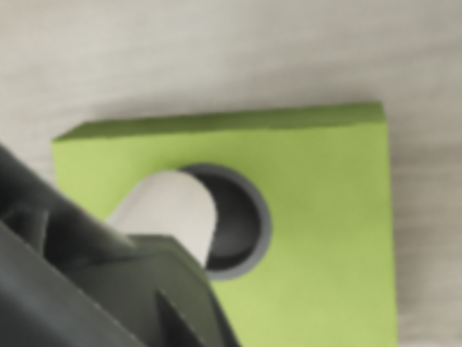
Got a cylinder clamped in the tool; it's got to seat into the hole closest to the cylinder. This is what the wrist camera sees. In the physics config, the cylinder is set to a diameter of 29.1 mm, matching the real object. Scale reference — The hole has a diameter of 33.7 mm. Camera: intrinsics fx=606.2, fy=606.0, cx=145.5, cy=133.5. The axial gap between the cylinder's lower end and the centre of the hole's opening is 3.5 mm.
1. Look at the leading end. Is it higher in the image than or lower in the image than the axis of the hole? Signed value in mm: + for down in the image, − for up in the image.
-3.0
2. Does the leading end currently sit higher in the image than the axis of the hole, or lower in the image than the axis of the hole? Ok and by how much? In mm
3.0 mm higher
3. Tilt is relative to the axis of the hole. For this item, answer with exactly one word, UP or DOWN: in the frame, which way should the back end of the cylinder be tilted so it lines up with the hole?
DOWN
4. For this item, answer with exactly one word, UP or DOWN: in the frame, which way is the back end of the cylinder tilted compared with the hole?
UP
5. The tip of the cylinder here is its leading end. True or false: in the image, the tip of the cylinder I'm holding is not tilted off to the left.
False
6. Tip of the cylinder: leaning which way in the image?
Left
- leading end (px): (170, 214)
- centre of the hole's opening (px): (208, 223)
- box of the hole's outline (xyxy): [158, 173, 261, 271]
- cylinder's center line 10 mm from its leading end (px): (165, 223)
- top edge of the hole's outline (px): (209, 173)
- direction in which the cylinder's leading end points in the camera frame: [0.19, -0.16, 0.97]
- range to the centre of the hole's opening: 19.9 cm
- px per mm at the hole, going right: 3.1
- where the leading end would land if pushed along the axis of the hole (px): (173, 210)
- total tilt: 8°
